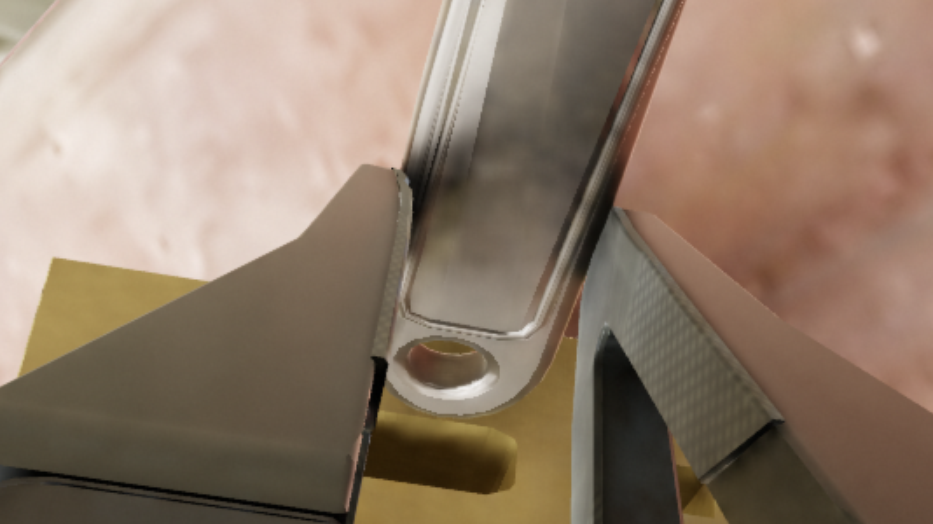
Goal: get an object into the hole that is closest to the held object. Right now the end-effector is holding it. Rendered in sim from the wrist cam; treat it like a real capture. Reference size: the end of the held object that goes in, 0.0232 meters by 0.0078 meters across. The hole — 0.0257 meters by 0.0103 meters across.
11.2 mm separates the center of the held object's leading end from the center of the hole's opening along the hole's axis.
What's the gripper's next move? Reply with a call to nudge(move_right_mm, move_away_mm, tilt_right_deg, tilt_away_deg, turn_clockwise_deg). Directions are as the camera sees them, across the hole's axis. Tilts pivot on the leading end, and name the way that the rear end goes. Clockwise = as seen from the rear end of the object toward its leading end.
nudge(0.0, -2.3, 0, -7, -1)
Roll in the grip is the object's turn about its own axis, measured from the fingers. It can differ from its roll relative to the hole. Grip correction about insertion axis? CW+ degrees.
-2°
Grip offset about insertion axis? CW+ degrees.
+2°
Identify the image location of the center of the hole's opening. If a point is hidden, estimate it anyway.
(425, 451)
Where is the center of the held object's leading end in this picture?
(440, 401)
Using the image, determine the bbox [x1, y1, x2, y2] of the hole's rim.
[330, 409, 517, 494]
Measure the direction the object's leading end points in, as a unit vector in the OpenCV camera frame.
[-0.18, 0.59, 0.79]
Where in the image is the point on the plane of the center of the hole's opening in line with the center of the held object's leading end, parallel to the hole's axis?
(429, 436)
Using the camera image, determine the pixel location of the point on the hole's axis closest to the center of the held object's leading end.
(435, 416)
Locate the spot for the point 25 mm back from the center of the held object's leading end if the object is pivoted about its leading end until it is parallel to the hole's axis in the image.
(468, 306)
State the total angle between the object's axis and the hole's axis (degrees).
7
